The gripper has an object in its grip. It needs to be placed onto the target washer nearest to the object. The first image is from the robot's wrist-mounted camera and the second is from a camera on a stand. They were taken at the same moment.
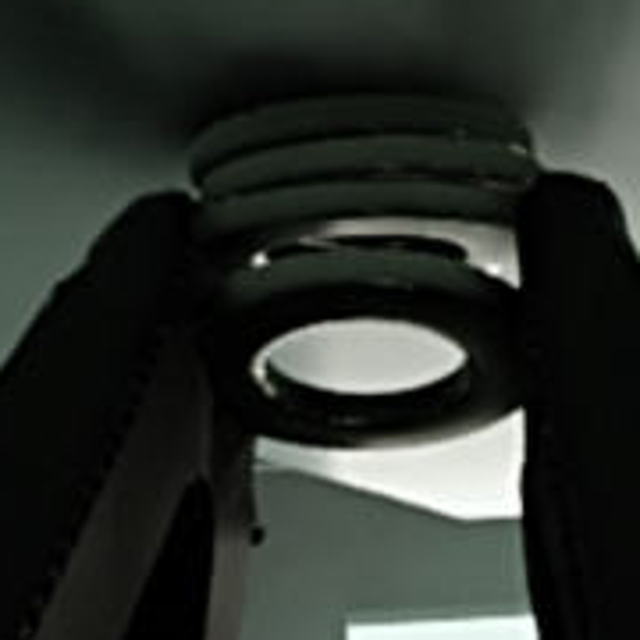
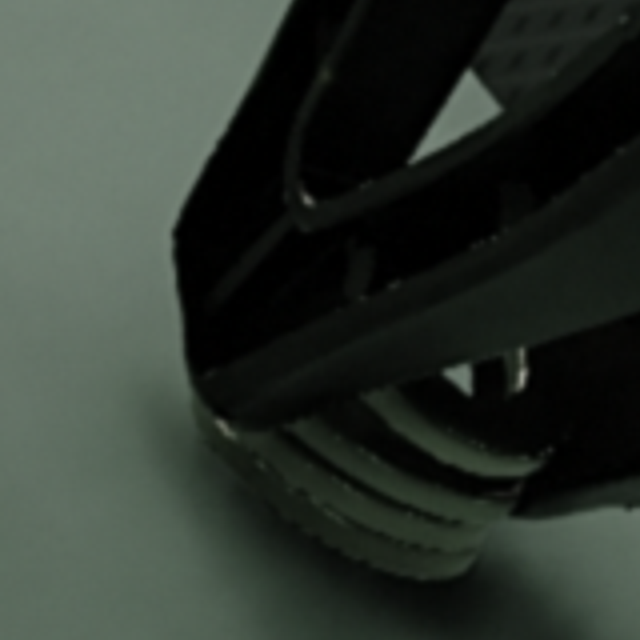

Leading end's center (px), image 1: [366, 344]
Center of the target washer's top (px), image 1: [365, 260]
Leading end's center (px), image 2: [433, 337]
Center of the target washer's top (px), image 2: [388, 394]
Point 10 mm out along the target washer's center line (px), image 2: [478, 257]
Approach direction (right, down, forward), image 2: [-0.51, 0.77, 0.39]
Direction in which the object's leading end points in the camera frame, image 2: [-0.60, 0.51, 0.61]
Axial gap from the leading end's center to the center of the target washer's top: 5 mm
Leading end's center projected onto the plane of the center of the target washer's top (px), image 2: [392, 400]
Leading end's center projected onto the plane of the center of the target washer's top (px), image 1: [365, 257]

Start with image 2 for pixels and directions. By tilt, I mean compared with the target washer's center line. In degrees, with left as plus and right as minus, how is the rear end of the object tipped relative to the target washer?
-12°

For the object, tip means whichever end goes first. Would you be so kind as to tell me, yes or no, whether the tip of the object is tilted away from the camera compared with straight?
Yes

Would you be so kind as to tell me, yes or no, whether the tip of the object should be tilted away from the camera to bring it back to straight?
No

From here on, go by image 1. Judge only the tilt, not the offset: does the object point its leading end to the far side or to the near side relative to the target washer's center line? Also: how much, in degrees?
Far side, 20°

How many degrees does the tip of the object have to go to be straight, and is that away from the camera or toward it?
20°, toward the camera
